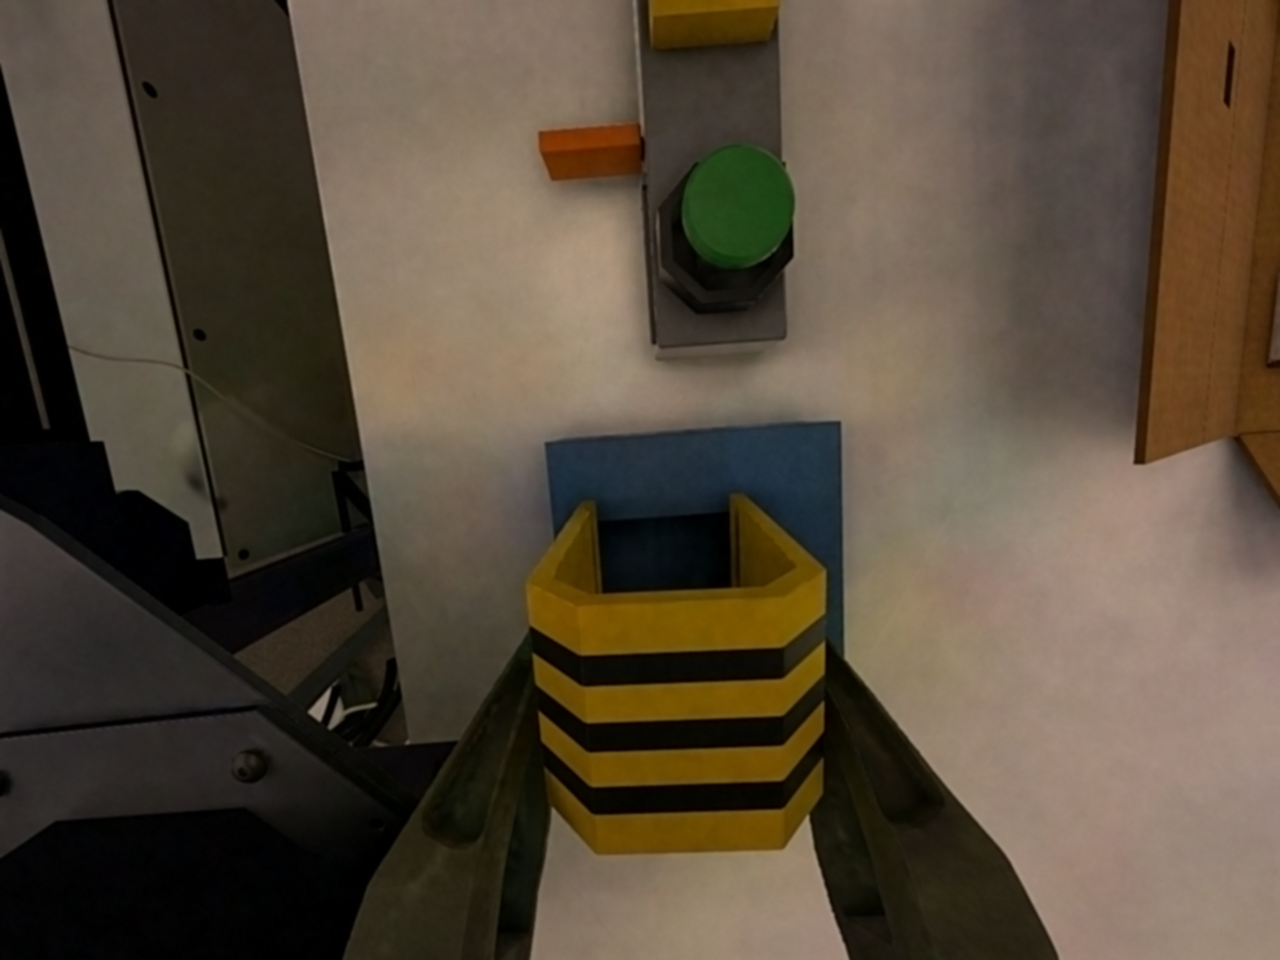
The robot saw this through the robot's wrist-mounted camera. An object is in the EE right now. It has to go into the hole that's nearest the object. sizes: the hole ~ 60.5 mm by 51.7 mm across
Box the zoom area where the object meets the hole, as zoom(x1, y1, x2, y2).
zoom(510, 360, 1010, 860)
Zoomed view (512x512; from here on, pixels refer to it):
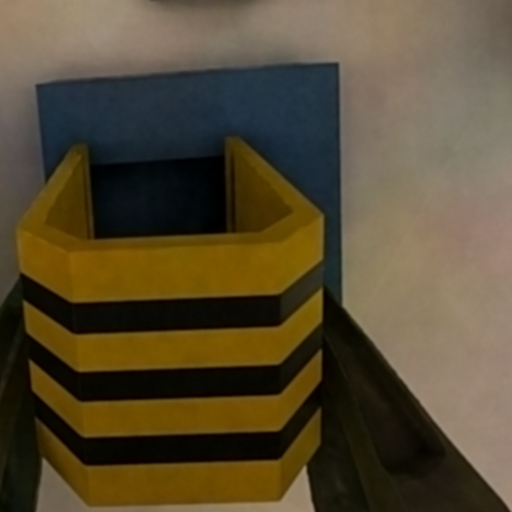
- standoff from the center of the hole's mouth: 3 mm
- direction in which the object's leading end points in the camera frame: [0.02, -0.16, 0.99]
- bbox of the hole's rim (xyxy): [74, 154, 245, 298]
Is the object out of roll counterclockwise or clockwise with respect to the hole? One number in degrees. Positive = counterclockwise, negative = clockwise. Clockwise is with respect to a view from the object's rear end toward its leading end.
-1.0
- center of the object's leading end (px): (158, 207)
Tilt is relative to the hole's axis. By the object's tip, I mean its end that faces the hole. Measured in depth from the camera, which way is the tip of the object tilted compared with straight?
Toward the camera
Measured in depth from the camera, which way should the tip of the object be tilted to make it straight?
Away from the camera
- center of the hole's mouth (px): (161, 227)
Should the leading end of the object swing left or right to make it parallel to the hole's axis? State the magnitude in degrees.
left, 1.3 degrees
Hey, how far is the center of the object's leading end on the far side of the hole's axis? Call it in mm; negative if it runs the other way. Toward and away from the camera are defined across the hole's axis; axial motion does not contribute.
-9
